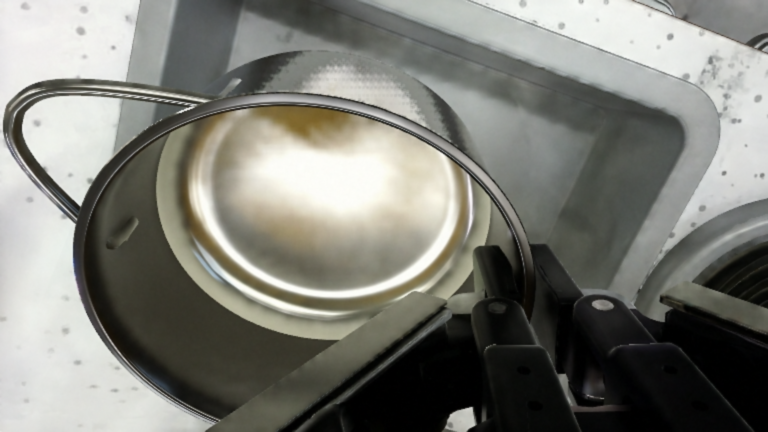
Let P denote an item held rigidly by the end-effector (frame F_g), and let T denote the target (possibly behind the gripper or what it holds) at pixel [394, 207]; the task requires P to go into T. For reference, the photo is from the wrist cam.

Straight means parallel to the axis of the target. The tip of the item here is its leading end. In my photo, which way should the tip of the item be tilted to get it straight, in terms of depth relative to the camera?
Away from the camera
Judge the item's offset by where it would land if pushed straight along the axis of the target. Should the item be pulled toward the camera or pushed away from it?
pushed
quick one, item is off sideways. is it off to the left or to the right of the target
to the left
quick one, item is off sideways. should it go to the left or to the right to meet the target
to the right
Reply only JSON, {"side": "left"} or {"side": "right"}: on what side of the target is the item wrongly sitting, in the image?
{"side": "left"}
